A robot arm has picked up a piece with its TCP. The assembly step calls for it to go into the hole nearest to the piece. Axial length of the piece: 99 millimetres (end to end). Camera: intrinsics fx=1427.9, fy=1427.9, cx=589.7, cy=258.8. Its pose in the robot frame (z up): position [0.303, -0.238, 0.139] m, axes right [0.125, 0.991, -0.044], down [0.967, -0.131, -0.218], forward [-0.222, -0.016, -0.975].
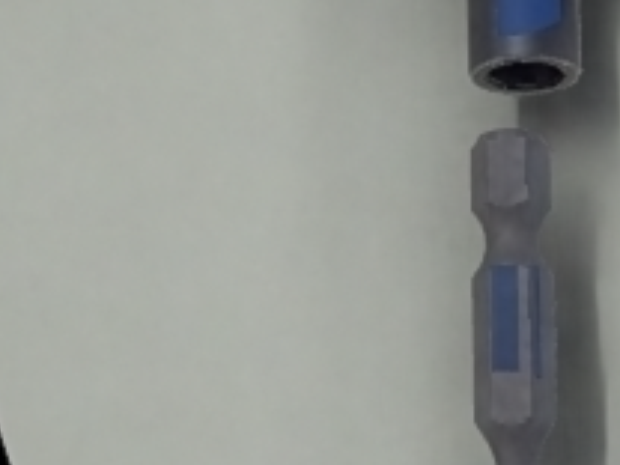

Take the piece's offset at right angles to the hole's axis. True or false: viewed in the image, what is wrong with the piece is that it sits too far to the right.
False
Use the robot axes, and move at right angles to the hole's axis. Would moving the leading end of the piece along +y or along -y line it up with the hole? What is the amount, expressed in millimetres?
+y, 1.4 mm
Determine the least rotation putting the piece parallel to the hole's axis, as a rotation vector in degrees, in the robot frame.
[0, -1, 1]
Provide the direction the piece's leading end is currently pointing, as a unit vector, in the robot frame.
[-1.00, 0.09, 0.01]
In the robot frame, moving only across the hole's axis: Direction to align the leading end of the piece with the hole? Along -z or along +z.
-z
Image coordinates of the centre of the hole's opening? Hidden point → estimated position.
(525, 77)
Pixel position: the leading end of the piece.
(509, 136)
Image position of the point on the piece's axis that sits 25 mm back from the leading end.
(515, 417)
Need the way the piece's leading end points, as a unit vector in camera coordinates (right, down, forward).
[-0.03, -0.98, 0.21]
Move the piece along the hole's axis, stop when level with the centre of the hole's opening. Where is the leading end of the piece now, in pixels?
(507, 70)
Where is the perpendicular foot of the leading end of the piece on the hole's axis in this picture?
(527, 142)
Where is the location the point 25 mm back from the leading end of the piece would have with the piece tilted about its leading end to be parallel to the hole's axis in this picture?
(518, 417)
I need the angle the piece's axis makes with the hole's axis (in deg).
1 degree
